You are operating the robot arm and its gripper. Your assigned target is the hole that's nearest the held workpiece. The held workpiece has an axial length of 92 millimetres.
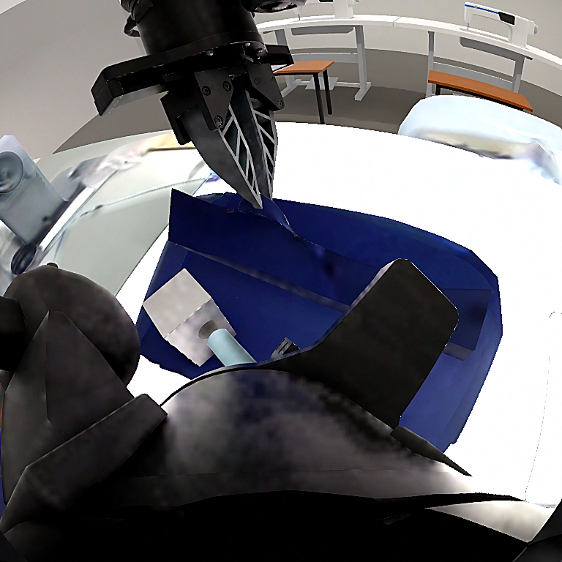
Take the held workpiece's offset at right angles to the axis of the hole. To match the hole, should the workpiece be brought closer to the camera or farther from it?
Farther
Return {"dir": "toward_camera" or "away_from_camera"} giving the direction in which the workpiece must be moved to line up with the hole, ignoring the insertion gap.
{"dir": "away_from_camera"}
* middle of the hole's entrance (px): (208, 329)
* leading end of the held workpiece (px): (215, 335)
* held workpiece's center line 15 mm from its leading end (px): (227, 349)
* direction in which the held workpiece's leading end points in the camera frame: [-0.66, -0.53, 0.53]
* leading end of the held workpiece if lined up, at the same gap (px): (215, 337)
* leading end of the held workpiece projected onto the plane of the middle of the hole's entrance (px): (208, 327)
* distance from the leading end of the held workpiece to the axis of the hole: 2.4 mm
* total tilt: 2°
